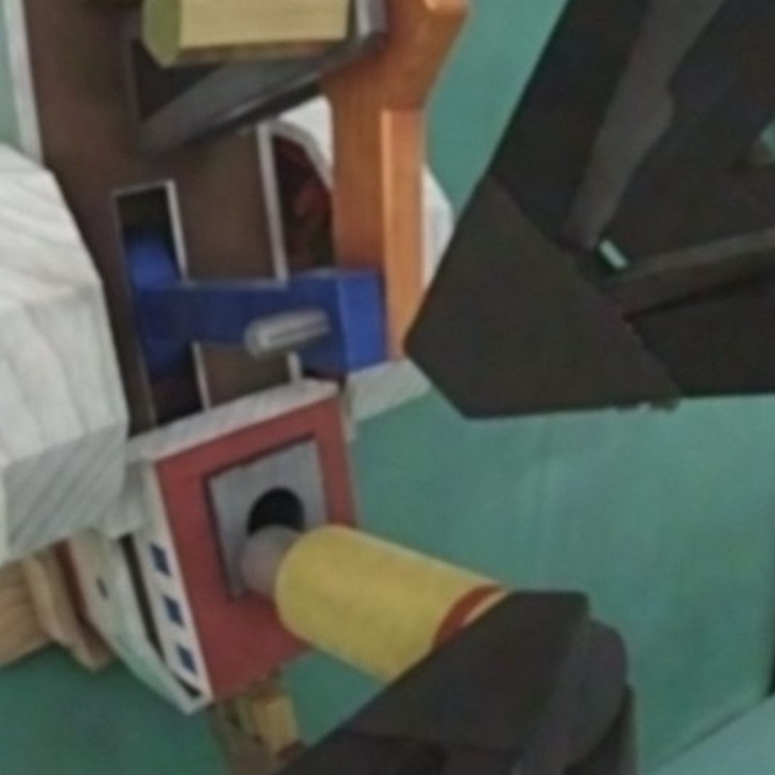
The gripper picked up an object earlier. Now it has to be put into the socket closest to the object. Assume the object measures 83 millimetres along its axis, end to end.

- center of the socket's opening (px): (276, 522)
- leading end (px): (263, 556)
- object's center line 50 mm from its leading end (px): (427, 628)
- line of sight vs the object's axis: 36°
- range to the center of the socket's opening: 19.2 cm
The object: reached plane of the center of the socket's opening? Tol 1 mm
yes
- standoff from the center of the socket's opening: 0.8 mm
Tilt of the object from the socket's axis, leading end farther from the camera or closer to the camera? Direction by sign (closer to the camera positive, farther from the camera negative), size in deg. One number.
-1
